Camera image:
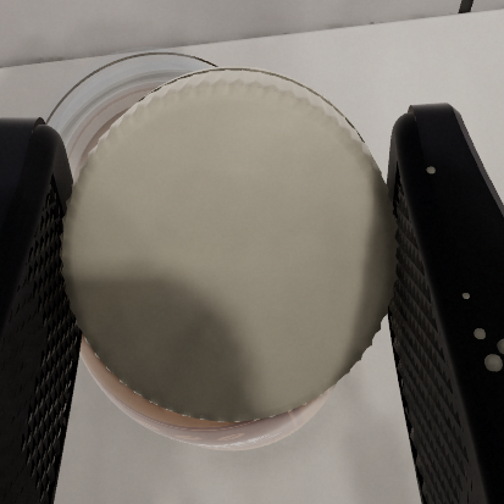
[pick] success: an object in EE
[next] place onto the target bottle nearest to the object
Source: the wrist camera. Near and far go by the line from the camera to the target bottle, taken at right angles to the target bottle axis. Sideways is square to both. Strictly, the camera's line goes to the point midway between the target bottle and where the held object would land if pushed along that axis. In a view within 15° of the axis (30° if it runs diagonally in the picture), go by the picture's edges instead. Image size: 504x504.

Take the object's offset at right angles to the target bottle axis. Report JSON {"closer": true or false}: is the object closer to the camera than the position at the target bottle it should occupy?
{"closer": true}

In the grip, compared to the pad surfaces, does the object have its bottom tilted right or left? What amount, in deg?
0°

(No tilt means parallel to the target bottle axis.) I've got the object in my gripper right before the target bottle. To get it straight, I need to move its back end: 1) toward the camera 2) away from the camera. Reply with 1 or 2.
2

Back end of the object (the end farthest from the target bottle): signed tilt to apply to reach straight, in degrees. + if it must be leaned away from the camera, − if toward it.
24°

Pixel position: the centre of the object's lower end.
(234, 215)

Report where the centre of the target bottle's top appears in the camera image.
(141, 144)

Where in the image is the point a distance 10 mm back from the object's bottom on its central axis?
(230, 238)

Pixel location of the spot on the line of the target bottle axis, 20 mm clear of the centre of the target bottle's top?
(111, 86)

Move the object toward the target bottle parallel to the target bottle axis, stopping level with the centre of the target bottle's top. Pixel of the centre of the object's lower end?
(240, 234)
